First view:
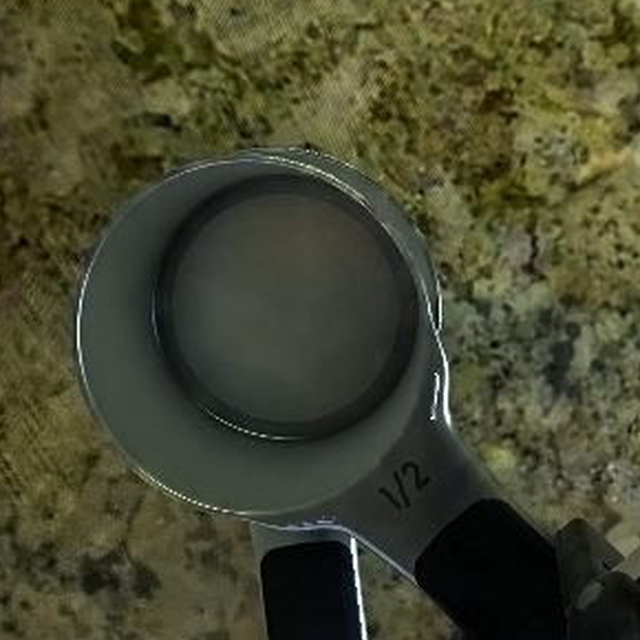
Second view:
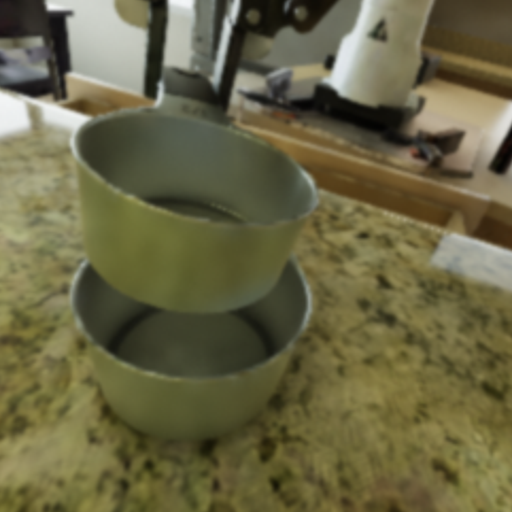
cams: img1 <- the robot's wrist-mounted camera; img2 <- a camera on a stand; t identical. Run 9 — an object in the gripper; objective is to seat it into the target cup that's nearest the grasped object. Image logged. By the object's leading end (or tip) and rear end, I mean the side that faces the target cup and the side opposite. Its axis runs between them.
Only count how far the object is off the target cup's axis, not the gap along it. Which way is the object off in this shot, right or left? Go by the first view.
It's off to the right.
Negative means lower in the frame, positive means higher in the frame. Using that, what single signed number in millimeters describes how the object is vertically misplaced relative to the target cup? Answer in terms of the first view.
+2.4 mm
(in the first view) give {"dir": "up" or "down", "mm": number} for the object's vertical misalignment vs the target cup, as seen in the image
{"dir": "up", "mm": 2.4}
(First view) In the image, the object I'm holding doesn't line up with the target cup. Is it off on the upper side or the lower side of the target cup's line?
upper
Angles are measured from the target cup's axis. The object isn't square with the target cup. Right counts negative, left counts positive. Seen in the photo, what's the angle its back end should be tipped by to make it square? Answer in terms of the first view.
-5°
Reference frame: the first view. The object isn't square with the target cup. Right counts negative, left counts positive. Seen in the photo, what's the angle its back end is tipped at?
5°
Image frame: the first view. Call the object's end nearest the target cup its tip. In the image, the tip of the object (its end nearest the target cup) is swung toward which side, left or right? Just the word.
right
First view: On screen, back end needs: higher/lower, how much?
Higher, 4°
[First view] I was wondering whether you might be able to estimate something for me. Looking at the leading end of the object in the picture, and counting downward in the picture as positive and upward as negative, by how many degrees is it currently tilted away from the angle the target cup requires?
-4°
